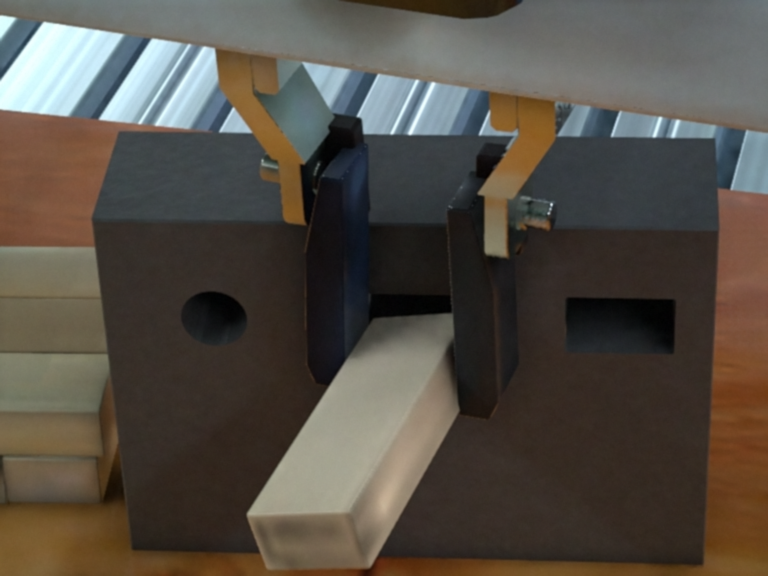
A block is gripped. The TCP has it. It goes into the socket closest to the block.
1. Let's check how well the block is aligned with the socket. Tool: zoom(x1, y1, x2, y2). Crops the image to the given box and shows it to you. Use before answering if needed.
zoom(190, 126, 640, 576)
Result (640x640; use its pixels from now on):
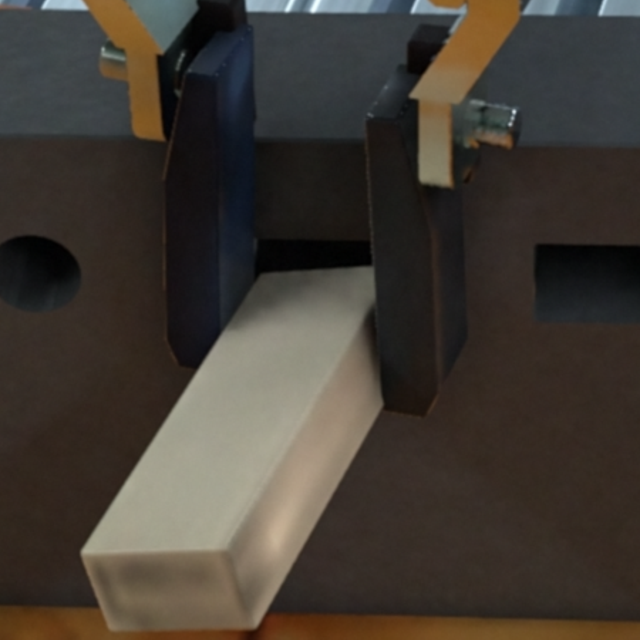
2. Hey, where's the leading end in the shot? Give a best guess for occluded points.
(340, 306)
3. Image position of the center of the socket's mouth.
(320, 279)
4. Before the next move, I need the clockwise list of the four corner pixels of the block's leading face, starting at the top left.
(259, 272), (397, 263), (421, 341), (285, 348)
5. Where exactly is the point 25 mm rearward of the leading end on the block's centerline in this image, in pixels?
(286, 394)
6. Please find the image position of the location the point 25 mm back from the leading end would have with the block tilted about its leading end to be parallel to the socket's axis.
(329, 402)
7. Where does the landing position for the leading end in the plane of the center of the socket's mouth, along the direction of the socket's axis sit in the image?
(344, 275)
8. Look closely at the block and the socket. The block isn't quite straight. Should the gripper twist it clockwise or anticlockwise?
clockwise
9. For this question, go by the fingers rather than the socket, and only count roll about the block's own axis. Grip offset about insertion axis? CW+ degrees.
-14°
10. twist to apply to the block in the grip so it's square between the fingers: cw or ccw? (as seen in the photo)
cw
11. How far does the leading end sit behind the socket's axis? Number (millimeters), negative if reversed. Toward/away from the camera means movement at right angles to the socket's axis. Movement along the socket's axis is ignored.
-1
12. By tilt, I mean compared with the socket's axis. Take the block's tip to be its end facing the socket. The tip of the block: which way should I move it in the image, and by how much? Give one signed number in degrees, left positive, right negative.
15°
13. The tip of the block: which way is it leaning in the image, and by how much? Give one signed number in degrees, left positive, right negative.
-15°
